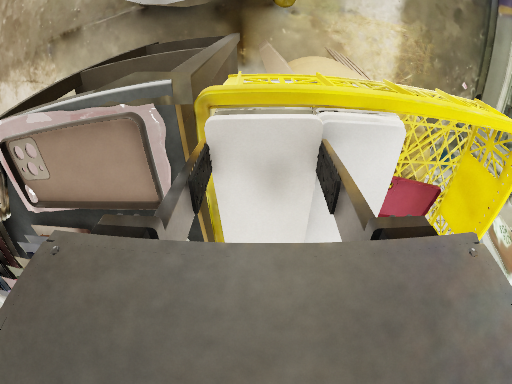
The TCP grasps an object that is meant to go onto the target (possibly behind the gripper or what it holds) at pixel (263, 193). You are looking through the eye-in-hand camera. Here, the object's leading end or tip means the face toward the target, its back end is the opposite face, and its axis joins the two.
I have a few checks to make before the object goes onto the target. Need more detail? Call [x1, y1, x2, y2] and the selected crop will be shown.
[150, 20, 430, 300]
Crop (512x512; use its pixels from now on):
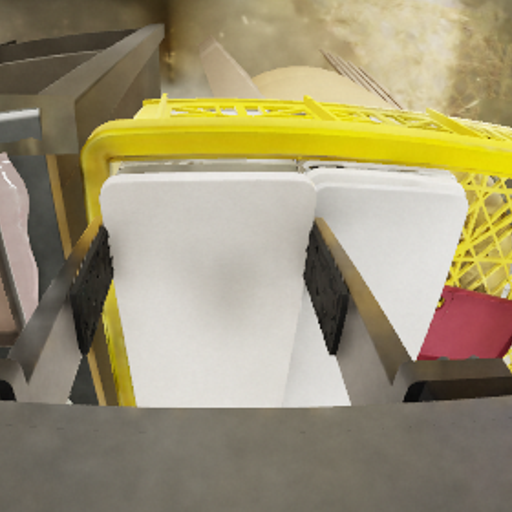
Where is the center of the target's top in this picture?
(208, 316)
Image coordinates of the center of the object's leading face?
(208, 338)
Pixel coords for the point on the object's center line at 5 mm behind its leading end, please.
(208, 346)
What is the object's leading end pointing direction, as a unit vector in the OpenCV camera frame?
[0.02, -0.68, 0.73]
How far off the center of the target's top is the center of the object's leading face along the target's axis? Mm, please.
16.9 mm
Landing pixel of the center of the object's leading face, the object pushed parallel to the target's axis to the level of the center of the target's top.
(207, 313)
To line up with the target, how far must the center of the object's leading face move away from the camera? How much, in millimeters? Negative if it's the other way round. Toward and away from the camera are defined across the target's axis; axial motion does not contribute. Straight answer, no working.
1.6
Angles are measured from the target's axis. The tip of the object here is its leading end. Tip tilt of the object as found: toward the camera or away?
As found, the tip is tilted 4° toward the camera.
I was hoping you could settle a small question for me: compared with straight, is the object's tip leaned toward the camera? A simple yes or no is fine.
Yes
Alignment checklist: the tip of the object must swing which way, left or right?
left
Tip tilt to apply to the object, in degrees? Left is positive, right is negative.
+2°
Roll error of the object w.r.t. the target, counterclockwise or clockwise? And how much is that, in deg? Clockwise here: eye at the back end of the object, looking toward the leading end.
counterclockwise, 1°
